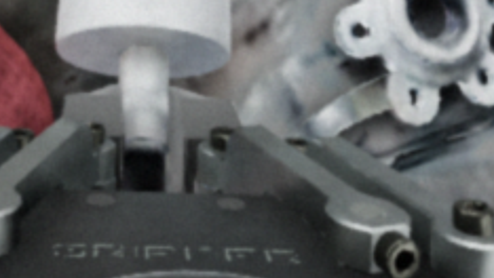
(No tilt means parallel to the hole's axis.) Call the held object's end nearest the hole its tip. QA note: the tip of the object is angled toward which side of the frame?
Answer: Left

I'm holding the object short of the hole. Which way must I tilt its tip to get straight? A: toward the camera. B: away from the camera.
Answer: A

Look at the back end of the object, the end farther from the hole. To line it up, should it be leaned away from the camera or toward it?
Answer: Away

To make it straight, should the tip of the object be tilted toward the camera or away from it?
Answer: The tip should be tilted 16° toward the camera.

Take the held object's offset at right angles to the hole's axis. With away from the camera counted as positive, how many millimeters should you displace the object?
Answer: 4.8 mm

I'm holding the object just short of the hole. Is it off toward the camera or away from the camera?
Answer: It's off toward the camera.
